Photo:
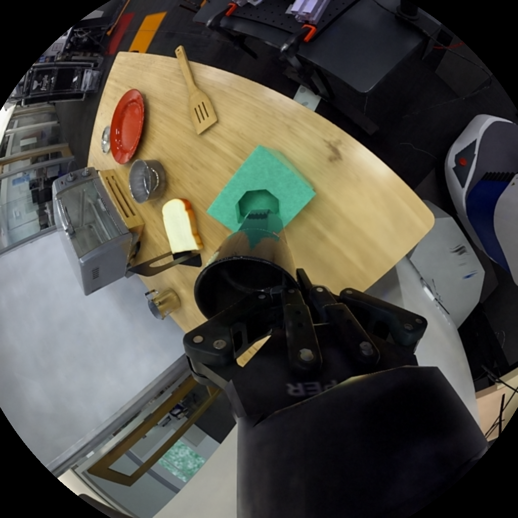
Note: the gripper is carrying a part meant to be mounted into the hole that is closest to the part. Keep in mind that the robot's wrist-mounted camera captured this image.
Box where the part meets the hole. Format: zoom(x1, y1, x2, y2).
zoom(160, 130, 350, 320)
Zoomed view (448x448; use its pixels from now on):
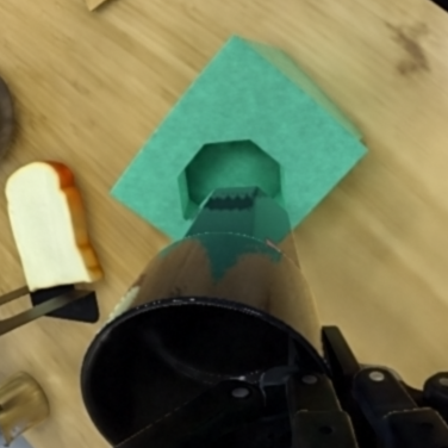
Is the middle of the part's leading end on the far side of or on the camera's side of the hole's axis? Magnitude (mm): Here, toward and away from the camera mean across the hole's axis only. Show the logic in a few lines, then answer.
Leading end at [240, 232], hole at [232, 192]
Gap along the axis ≈ 27.4 mm
Pushed straight in, it lands at [239, 214]
Its miss has a component of 21.9 px away from the camera
Scale that way ≈ 1.66 px/mm
Offset = 21.9 / 1.66 = 13.2 mm
So: Far side, 13.2 mm
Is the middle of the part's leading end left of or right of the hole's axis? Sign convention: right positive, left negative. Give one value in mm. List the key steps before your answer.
Leading end at [240, 232], hole at [232, 192]
Gap along the axis ≈ 27.4 mm
Pushed straight in, it lands at [239, 214]
Its miss has a component of 7.3 px right
Scale that way ≈ 1.77 px/mm
Offset = 7.3 / 1.77 = 4.1 mm
So: 4.1
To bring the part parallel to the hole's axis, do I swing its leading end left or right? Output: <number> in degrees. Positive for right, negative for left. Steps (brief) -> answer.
Leading end at [240, 232]
50 mm back along its center line: [231, 278]
If it were straight, that would be at [241, 277]
The difference has a component of 9.9 px left
At about 2.33 px/mm, that's 9.9 / 2.33 = 4.2 mm
Its tail end leans asin(4.2 / 50) = 5° that way, so its leading end points right
So: -5
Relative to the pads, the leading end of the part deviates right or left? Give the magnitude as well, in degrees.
Right, 6 degrees
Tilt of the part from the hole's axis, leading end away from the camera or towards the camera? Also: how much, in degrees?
Towards, 1 degree
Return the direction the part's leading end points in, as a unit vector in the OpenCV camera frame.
[0.09, -0.52, 0.85]
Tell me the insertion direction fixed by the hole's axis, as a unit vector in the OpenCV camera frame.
[0.01, -0.51, 0.86]
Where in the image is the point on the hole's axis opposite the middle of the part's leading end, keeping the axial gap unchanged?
[232, 209]
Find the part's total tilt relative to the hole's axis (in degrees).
5 degrees
